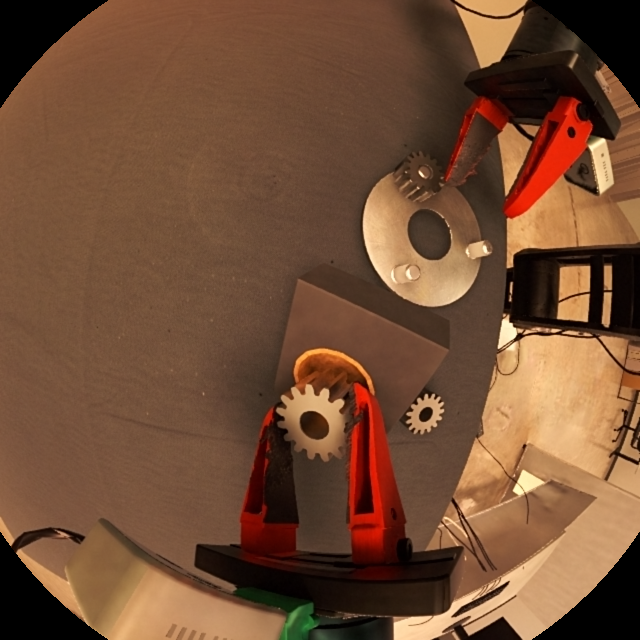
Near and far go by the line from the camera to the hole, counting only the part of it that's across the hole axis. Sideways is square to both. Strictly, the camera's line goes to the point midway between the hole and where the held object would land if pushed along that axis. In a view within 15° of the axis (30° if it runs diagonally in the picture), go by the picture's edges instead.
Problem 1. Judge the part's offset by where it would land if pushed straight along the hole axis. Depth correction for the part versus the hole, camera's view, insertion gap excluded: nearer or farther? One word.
nearer

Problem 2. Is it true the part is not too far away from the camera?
No

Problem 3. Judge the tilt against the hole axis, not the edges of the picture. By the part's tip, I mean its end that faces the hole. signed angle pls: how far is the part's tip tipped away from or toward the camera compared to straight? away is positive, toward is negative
+18°

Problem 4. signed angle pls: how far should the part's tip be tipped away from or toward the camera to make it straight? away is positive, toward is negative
-18°

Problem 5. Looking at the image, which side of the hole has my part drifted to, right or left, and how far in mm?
Right, 6 mm

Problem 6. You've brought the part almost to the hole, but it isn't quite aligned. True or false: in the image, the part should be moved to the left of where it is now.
True

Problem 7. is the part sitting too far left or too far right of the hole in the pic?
too far right
